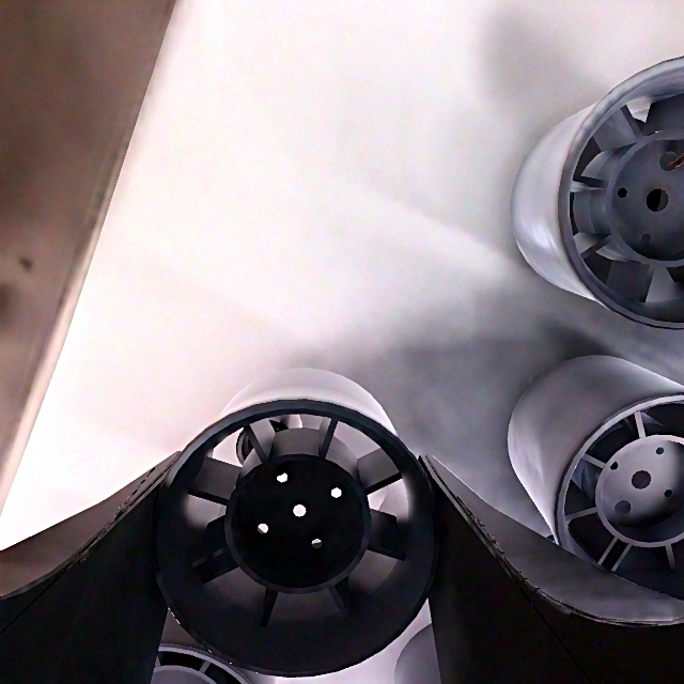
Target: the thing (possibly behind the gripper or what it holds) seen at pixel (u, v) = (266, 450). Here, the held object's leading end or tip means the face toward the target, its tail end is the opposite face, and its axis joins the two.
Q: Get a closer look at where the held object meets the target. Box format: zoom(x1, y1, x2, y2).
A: zoom(180, 310, 480, 610)
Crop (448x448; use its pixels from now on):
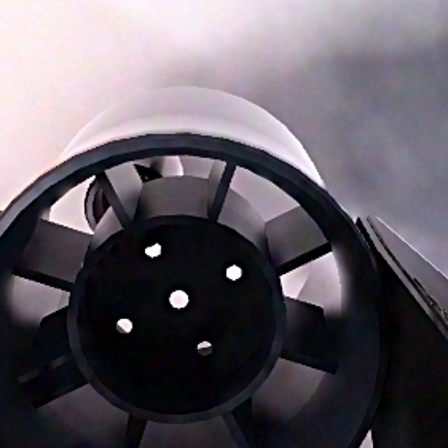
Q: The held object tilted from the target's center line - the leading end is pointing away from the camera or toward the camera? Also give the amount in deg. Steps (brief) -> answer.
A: Leading end at x=185, y=226
50 mm back along its center line: x=174, y=348
If it were straight, that would be at x=162, y=381
The difference has a component of 33.6 px toward the camera
At about 6.97 px/mm, that's 33.6 / 6.97 = 4.8 mm
Its tail end leans asin(4.8 / 50) = 6° that way, so its leading end points away from the camera
Answer: 6° away
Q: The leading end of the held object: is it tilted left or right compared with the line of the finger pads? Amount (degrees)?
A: 1° left
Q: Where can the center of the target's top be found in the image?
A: x=130, y=208
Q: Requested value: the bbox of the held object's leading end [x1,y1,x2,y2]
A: [42, 86, 326, 361]
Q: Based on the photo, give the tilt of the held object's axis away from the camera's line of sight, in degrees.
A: 18
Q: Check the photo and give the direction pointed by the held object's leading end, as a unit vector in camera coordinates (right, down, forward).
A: [-0.03, -0.12, 0.99]
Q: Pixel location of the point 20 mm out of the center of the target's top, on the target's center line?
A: x=116, y=254
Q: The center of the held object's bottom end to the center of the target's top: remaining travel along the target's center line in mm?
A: 7.1 mm
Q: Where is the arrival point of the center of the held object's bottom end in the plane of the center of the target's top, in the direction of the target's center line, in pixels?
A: x=187, y=211
